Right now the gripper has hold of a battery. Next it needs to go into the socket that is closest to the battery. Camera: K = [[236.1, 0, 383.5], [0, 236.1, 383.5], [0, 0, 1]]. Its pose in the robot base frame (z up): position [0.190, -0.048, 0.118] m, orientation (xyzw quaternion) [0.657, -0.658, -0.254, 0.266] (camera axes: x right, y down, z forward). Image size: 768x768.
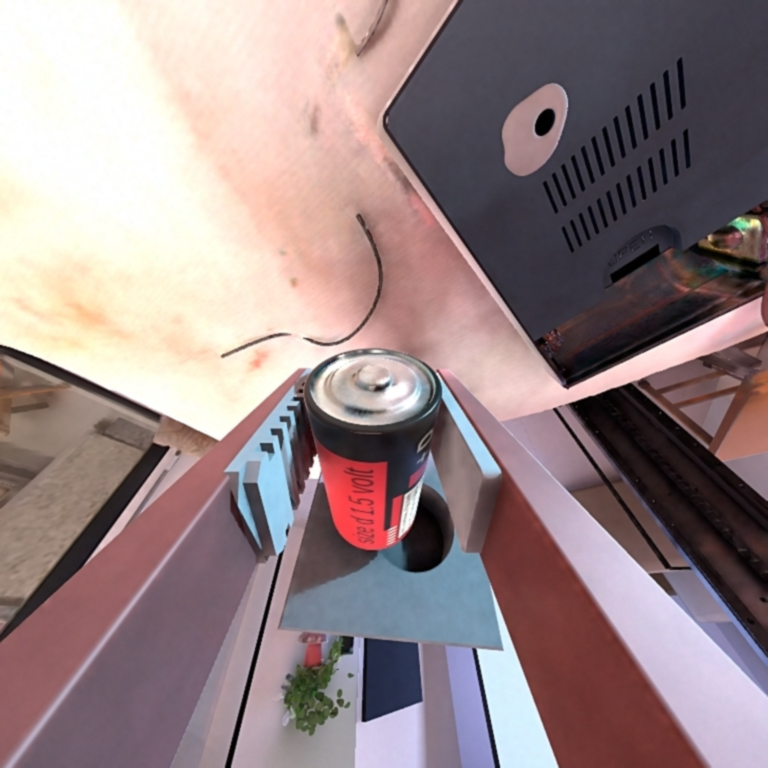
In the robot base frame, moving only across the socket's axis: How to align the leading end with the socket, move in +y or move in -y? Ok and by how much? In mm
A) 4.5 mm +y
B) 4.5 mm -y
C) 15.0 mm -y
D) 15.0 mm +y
C

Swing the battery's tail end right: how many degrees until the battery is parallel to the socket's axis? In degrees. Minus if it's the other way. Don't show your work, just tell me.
0

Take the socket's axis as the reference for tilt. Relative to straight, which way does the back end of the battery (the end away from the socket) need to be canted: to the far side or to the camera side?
Camera side

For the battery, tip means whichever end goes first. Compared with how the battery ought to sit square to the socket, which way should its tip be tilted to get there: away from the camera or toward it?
Away from the camera

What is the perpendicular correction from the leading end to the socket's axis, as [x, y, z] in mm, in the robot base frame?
[0.0, -15.0, 3.7]

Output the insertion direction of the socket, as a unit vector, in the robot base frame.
[-1.00, 0.00, 0.00]

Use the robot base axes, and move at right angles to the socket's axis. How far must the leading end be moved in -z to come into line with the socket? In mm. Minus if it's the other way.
-3.7

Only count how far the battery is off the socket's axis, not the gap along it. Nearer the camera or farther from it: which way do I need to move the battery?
Nearer the camera.
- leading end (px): [374, 502]
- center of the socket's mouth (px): [412, 520]
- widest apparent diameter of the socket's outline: 93 px
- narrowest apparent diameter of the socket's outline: 81 px
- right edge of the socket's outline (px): [454, 526]
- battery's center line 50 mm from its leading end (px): [373, 403]
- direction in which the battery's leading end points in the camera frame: [-0.02, 0.80, 0.60]
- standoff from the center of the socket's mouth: 9.5 mm
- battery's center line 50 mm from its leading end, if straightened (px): [369, 419]
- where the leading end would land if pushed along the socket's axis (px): [374, 511]
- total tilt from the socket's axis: 6 degrees
